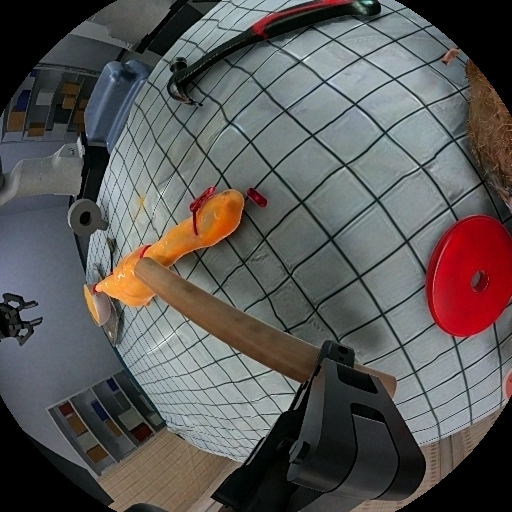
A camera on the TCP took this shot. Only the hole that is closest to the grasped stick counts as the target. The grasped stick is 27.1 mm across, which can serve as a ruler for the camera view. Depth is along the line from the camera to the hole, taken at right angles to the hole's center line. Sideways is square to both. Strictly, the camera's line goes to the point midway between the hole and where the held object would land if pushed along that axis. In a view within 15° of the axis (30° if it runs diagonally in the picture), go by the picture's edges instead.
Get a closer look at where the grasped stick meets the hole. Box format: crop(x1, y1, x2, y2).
crop(50, 180, 240, 370)
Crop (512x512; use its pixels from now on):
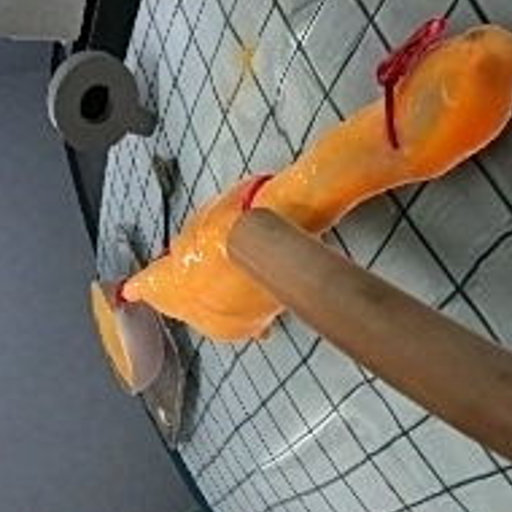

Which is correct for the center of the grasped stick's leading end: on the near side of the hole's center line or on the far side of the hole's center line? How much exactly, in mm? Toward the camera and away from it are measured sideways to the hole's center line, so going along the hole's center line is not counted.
Hard to tell from this view: probably between 5 mm to the near side and 5 mm to the far side. A closer look or another angle would help.

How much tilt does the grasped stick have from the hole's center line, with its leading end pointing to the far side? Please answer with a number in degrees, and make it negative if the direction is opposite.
-1

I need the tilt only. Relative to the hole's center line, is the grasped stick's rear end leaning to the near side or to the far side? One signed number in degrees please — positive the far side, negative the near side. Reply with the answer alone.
1
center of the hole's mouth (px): [97, 104]
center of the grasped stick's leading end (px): [253, 238]
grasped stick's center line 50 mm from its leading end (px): [333, 295]
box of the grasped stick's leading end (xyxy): [224, 205, 281, 270]
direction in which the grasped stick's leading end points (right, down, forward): [-0.86, -0.34, 0.39]
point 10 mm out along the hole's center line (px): [100, 107]
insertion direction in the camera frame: [-0.85, -0.34, 0.41]

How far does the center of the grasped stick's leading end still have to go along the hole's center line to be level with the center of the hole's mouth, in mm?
Can't tell exactly from this far: probably 230 to 276 mm. A closer look would help.
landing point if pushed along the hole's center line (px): [95, 103]
